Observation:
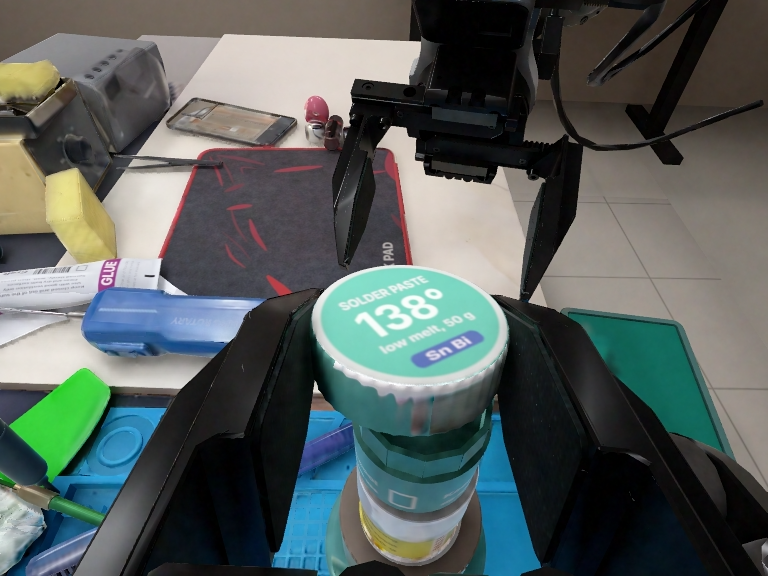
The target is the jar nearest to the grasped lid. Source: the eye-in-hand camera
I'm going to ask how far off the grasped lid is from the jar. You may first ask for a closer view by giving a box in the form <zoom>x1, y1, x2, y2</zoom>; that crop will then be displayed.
<zoom>230, 250, 520, 540</zoom>
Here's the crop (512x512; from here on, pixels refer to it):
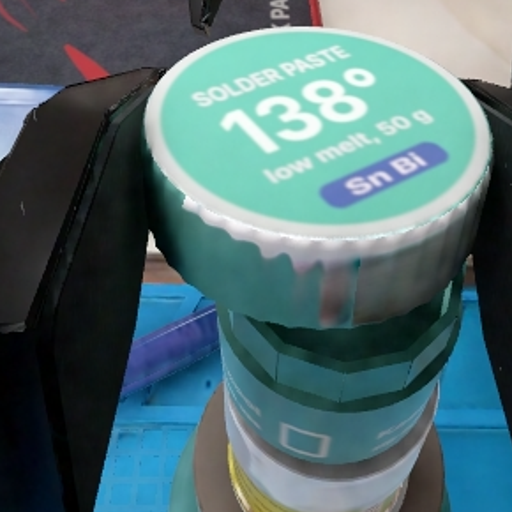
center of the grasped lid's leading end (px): [310, 196]
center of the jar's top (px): [343, 253]
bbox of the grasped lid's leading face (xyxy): [145, 100, 476, 331]
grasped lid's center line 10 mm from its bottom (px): [316, 129]
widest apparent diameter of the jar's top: 246 px
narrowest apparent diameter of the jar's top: 211 px
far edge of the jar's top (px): [354, 157]
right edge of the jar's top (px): [467, 272]
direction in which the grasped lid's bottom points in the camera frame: [-0.04, 0.83, 0.56]
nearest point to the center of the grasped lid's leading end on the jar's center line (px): [355, 181]
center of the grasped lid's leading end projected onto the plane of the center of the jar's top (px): [303, 268]
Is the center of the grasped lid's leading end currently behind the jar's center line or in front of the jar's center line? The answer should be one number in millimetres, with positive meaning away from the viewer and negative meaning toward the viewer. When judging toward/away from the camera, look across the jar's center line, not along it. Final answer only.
-3.1
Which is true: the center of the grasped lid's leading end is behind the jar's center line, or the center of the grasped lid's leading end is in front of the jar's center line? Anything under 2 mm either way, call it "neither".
in front
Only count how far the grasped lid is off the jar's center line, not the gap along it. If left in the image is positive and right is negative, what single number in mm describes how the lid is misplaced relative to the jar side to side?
+5.0 mm
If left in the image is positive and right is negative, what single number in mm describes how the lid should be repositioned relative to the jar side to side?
-5.0 mm
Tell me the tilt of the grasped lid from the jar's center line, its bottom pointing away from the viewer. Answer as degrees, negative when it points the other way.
-12
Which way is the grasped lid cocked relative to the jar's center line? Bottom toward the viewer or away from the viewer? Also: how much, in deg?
12 degrees toward
